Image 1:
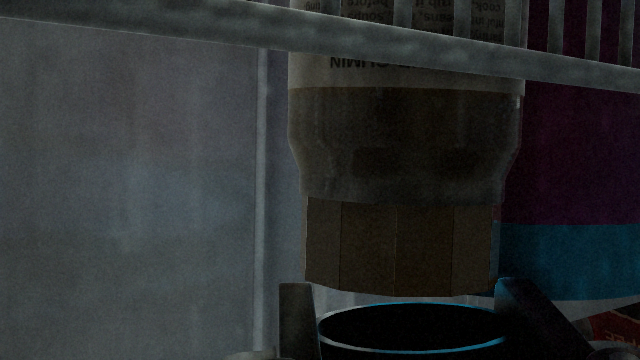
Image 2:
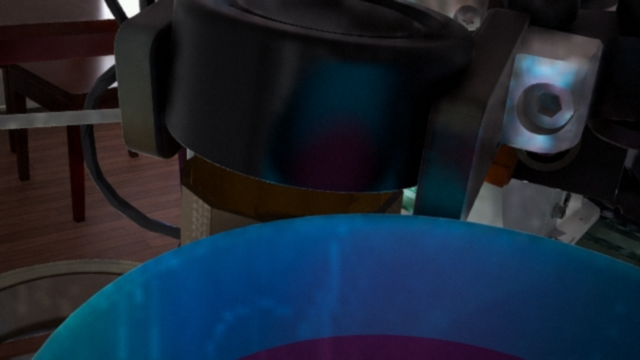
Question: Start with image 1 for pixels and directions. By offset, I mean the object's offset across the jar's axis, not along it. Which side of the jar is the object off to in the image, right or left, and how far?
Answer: Right, 3.3 mm
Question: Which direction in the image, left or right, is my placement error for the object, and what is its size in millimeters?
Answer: Right, 3.3 mm
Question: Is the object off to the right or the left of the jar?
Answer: It's off to the right.
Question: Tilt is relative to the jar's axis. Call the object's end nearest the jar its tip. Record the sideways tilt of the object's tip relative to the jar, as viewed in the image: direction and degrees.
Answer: Left, 4.2°
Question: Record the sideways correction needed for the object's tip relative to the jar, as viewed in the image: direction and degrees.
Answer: Right, 4.2°
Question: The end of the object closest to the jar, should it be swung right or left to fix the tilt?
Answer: It should be swung right.
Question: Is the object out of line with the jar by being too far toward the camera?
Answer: No
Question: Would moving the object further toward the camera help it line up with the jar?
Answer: Yes
